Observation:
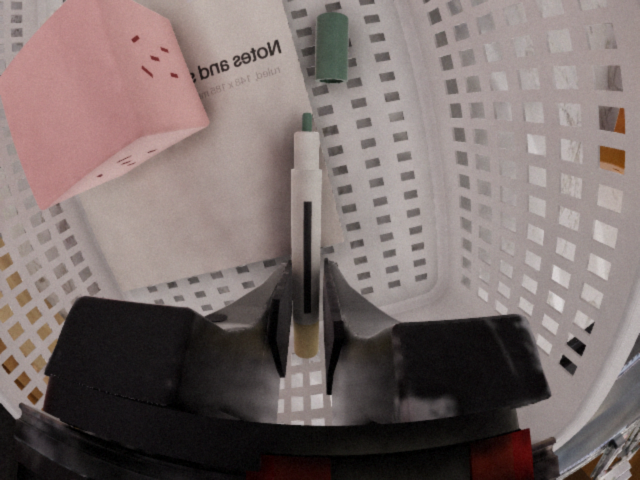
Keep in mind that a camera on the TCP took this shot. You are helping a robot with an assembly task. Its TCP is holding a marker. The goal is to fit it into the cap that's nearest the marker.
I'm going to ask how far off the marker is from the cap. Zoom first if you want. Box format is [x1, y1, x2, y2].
[230, 40, 390, 200]
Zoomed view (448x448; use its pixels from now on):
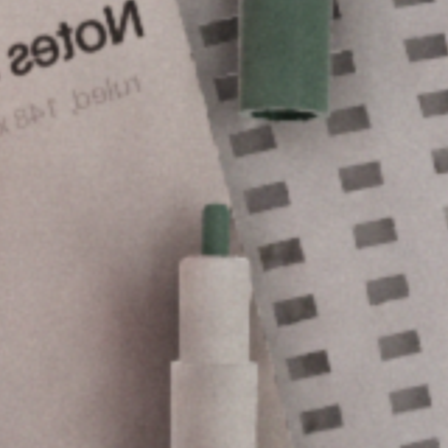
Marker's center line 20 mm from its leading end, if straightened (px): (214, 340)

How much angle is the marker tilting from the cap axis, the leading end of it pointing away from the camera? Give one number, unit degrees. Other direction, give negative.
3
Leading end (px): (216, 202)
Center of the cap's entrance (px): (284, 115)

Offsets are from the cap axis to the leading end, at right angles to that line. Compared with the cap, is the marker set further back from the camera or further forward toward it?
Further forward
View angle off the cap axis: 81°
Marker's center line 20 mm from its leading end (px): (214, 341)
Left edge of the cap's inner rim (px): (249, 114)

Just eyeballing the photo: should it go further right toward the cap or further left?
It should go further right.

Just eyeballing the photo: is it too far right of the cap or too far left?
It's too far left.
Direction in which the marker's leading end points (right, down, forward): [0.02, -0.95, -0.31]
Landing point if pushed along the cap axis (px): (217, 104)
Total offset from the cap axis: 13 mm
